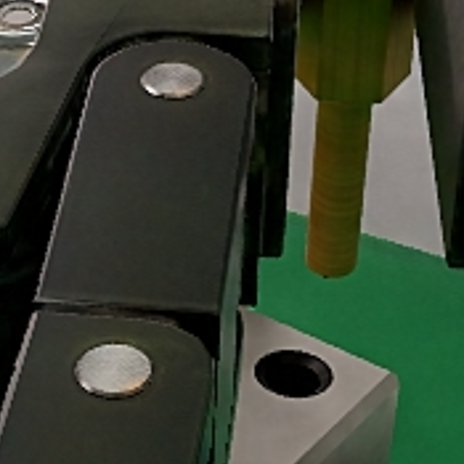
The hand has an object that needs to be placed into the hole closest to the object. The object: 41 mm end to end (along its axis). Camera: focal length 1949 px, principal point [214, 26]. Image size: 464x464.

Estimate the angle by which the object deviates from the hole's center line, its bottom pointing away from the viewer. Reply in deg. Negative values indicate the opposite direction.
7
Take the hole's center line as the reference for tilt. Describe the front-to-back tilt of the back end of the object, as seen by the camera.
Leaning toward the camera
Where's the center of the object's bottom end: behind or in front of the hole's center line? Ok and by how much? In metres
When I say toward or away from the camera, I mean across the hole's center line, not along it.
in front, 0.002 m
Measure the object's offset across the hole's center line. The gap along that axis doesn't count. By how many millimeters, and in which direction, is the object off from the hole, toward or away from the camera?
2 mm toward the camera
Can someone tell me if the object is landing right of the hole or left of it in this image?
It's landing right of it.
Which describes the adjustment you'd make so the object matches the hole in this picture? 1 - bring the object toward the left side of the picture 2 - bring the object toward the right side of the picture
1
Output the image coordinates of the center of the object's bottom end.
[330, 266]
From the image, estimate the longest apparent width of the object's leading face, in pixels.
52 px
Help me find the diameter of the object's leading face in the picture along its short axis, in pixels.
34 px
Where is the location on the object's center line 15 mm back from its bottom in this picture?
[341, 142]
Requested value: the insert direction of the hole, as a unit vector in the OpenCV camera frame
[-0.07, 0.89, 0.45]
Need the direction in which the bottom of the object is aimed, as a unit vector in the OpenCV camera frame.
[-0.03, 0.83, 0.56]
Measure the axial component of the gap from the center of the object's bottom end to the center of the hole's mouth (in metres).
0.015 m
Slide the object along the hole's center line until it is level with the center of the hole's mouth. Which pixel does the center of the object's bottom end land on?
[316, 391]
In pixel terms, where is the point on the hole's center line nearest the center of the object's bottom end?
[307, 249]
